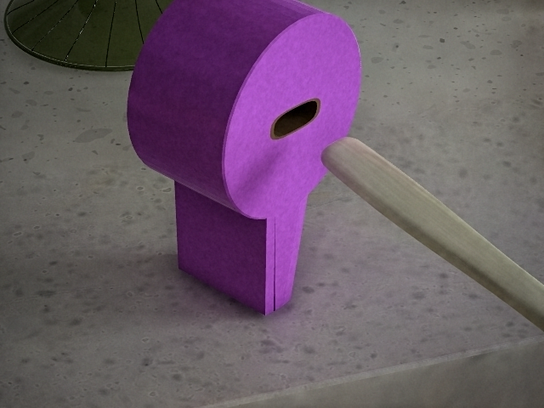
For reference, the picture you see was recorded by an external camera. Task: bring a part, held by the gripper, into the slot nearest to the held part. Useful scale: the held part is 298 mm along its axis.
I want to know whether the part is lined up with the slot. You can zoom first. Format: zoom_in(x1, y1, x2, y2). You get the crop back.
zoom_in(210, 60, 490, 340)
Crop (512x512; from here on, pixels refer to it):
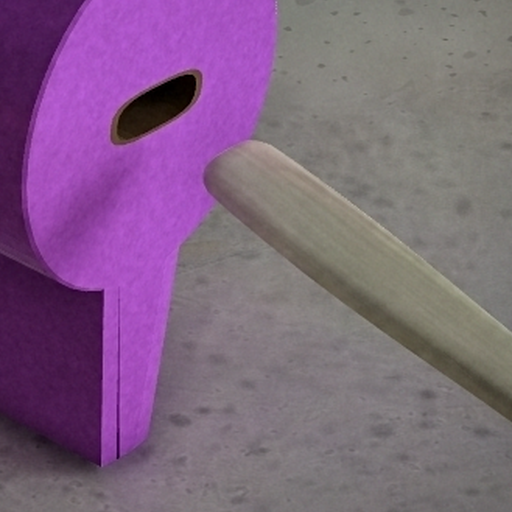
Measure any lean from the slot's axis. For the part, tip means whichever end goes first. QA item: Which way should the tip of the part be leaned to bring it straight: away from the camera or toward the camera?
The tip should be leaned 8.1° away from the camera.
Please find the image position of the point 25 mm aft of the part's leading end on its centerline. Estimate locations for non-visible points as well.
(327, 237)
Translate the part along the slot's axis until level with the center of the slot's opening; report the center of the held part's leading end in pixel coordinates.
(158, 126)
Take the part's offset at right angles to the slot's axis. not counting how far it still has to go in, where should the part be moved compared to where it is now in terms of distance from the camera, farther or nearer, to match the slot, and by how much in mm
nearer, 3.2 mm
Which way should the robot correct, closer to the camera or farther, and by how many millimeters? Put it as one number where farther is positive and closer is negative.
-3.2 mm
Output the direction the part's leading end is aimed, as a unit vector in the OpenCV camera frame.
[-0.72, -0.59, 0.37]
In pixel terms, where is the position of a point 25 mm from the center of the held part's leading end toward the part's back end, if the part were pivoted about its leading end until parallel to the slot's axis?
(336, 206)
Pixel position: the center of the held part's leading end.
(223, 155)
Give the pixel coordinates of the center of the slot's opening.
(157, 106)
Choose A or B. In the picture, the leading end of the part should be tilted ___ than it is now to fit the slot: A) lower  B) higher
A
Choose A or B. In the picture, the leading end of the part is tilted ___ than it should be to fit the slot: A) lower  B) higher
B
